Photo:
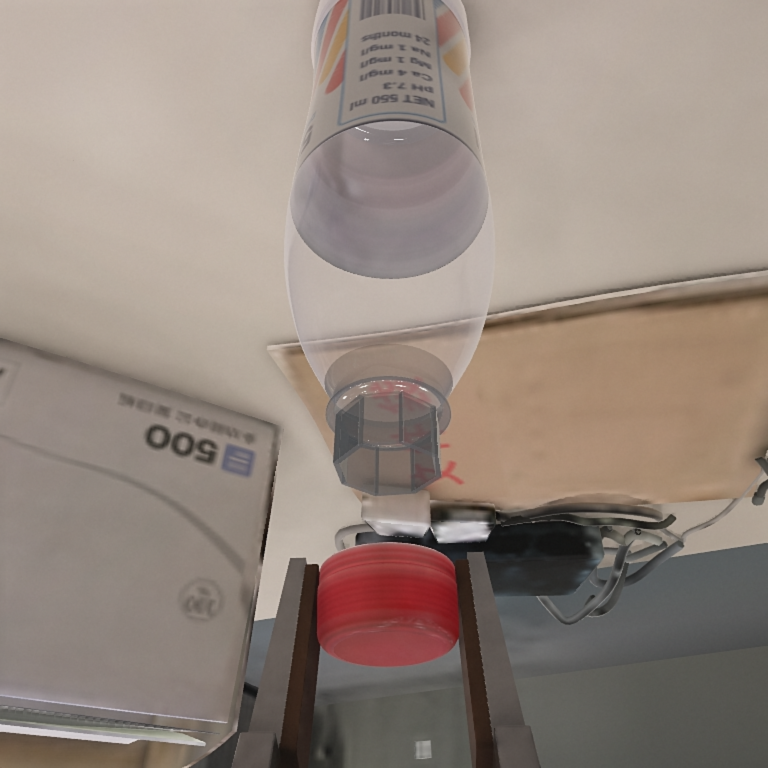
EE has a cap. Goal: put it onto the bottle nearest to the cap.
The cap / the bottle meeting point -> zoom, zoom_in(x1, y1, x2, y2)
zoom_in(260, 370, 590, 700)
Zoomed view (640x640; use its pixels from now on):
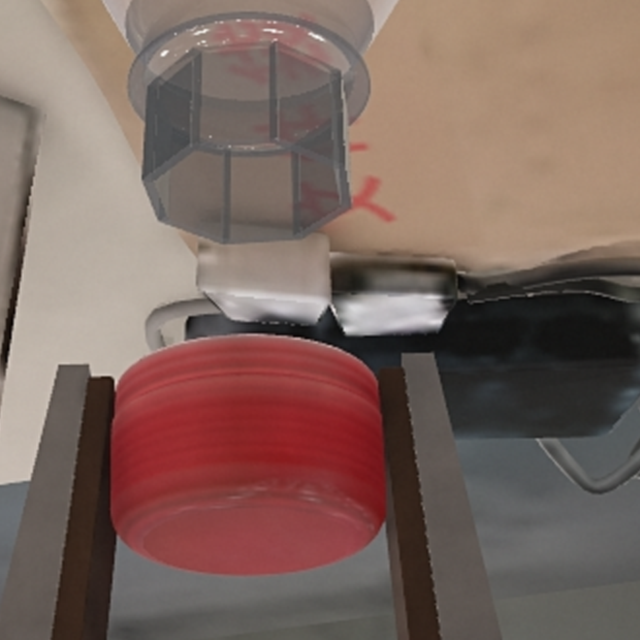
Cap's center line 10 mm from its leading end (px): (248, 470)
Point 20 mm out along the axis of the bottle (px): (247, 343)
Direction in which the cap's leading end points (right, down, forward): [-0.01, -0.79, 0.61]
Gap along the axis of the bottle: 21.2 mm
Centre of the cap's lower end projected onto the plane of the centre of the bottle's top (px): (247, 234)
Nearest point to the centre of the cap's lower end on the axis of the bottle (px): (247, 353)
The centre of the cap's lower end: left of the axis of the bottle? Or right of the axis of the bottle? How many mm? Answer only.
0.0 mm
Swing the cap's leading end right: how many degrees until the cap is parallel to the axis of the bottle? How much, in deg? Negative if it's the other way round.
1
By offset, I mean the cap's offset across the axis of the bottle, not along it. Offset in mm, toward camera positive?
-10.5 mm
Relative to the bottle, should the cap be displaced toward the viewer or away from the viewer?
Toward the viewer
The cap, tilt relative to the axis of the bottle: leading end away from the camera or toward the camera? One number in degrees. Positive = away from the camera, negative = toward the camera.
0
